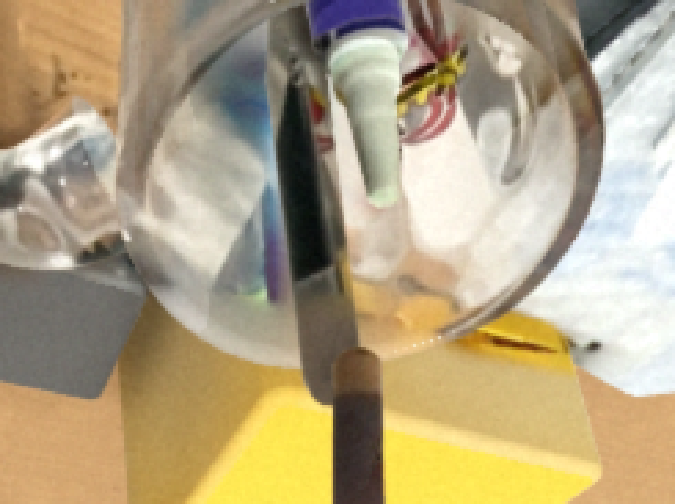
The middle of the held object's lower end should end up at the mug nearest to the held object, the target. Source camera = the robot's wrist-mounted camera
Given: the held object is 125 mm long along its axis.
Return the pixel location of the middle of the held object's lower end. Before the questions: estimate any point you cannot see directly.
[357, 358]
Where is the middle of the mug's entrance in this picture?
[364, 220]
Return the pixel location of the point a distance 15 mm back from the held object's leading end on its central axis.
[357, 437]
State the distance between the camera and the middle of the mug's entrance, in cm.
14.5 cm
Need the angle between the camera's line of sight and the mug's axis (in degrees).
44
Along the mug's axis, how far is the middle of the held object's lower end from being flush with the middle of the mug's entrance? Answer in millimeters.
13.3 mm
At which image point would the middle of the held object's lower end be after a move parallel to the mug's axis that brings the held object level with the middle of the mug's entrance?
[345, 293]
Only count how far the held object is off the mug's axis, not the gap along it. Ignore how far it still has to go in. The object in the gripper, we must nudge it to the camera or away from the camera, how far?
To the camera, 13.9 mm.
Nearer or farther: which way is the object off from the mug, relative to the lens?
Farther
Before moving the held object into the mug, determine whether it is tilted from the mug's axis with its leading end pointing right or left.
right
